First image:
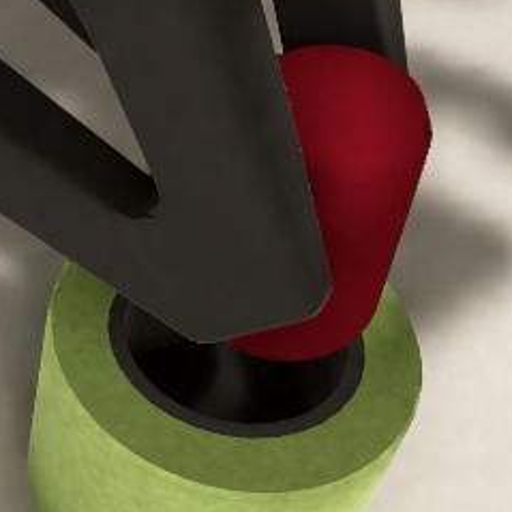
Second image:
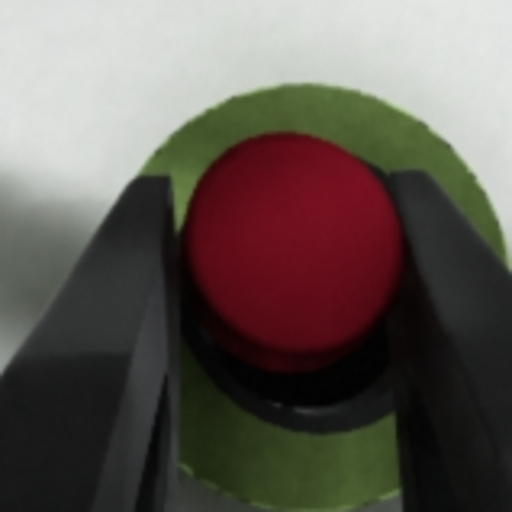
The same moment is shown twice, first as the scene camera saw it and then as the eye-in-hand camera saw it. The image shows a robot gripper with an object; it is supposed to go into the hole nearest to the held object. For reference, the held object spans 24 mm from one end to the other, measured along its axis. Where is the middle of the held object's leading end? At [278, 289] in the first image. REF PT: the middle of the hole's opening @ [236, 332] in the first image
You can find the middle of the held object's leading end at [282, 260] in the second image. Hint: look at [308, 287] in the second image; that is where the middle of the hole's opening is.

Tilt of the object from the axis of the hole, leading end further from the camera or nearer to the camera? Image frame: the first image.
further
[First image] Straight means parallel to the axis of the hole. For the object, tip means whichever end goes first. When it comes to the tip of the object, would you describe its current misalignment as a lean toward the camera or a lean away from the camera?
Away
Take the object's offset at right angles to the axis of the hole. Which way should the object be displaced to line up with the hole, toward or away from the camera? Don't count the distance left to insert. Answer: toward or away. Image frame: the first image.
toward
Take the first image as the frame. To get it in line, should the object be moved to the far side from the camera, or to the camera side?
To the camera side, 2.1 mm.
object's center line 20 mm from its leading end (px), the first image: [321, 136]
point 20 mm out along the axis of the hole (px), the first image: [282, 186]
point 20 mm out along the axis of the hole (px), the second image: [329, 274]
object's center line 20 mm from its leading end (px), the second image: [312, 249]
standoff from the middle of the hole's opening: 5.4 mm
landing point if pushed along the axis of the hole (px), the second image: [278, 264]
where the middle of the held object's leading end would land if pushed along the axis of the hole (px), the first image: [266, 324]
